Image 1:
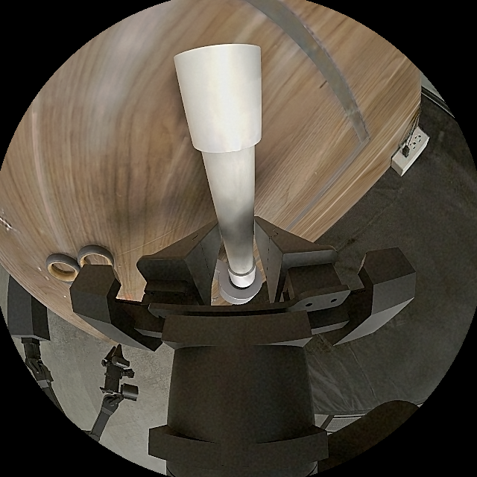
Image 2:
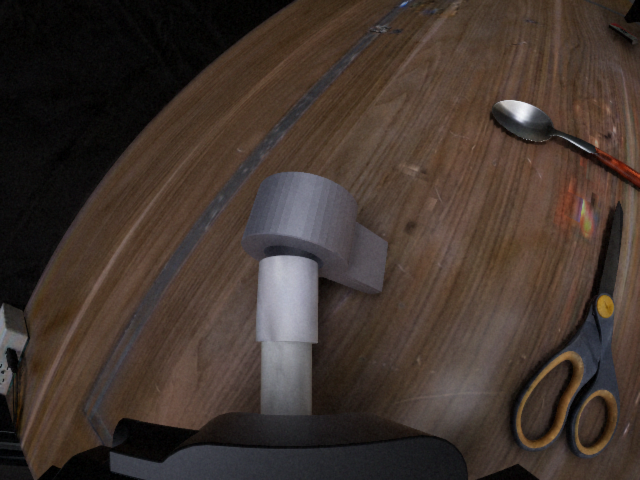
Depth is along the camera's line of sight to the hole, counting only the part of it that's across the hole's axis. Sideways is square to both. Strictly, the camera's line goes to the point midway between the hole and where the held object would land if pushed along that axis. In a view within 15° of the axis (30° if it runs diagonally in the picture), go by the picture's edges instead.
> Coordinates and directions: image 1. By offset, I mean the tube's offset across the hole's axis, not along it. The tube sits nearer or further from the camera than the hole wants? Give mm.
Further, 2.6 mm.
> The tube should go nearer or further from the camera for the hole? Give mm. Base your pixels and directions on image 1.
Nearer, 2.6 mm.
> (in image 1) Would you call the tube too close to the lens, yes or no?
No
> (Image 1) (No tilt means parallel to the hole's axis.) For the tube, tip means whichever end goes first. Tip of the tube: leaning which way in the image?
Right
